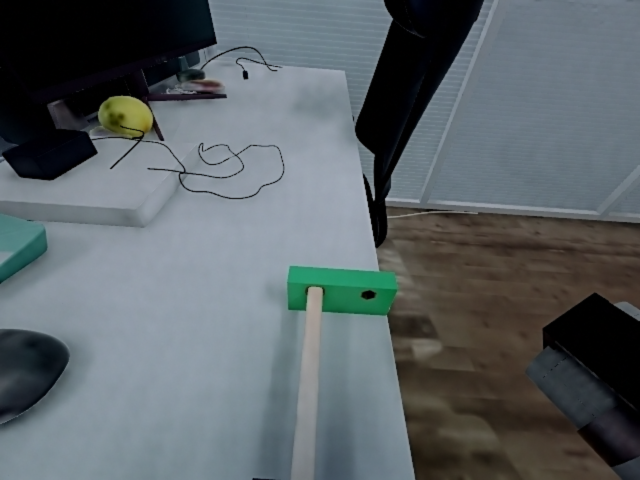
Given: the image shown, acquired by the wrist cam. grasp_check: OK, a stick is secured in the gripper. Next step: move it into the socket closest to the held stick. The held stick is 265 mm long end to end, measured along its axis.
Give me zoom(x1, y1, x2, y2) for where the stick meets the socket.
zoom(250, 250, 350, 350)
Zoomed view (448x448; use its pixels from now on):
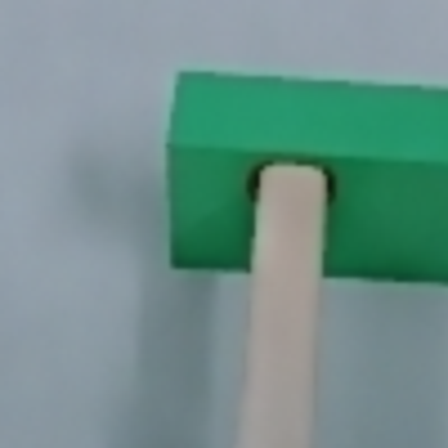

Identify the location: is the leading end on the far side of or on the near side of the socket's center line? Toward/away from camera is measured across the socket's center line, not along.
Near side

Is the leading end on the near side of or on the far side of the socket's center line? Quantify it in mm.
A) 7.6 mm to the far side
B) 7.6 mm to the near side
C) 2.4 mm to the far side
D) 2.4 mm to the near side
D

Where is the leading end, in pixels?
(292, 182)

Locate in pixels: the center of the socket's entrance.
(291, 186)

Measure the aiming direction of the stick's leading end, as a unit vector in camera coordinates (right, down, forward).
[0.04, -0.68, 0.73]

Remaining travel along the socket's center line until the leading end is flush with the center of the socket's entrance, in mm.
0.8 mm

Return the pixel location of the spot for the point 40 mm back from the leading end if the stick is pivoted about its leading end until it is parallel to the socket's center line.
(283, 369)

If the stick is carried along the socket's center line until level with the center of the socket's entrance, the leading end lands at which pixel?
(293, 179)
